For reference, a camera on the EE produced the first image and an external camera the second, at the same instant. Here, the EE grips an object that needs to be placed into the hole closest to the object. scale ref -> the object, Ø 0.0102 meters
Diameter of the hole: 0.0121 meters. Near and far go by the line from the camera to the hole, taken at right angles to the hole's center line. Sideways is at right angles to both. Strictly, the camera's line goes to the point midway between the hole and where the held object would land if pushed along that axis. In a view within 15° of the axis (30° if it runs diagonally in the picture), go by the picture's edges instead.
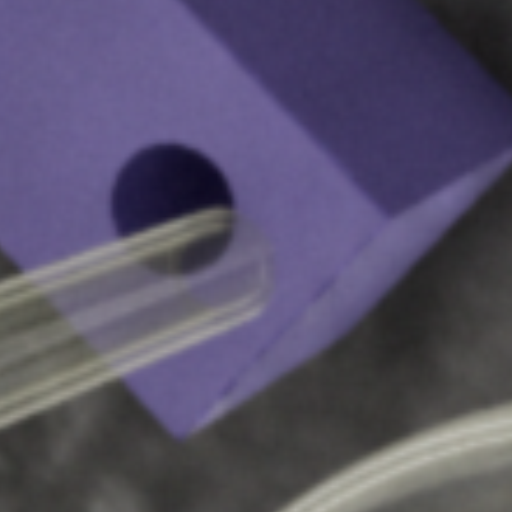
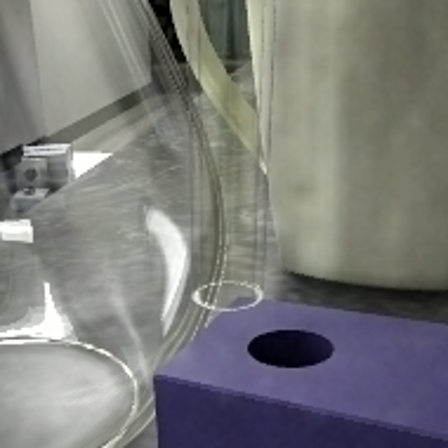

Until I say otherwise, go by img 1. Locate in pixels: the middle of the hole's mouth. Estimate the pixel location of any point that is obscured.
x=172, y=209
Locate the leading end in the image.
x=222, y=266
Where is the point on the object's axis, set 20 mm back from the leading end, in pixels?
x=125, y=304
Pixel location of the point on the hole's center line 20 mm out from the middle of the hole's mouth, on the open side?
x=79, y=256
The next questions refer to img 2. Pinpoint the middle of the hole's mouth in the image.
x=290, y=347
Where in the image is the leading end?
x=227, y=295
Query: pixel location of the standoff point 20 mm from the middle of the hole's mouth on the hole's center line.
x=292, y=214
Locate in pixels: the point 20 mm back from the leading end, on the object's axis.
x=229, y=156
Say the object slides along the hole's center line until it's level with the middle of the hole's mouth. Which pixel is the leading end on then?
x=228, y=350
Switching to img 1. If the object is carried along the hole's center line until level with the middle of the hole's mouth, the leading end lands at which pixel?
x=260, y=245
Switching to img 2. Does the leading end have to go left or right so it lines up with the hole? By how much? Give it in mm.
8.8 mm right
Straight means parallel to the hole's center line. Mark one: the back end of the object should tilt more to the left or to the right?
left
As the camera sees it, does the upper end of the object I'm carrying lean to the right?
Yes
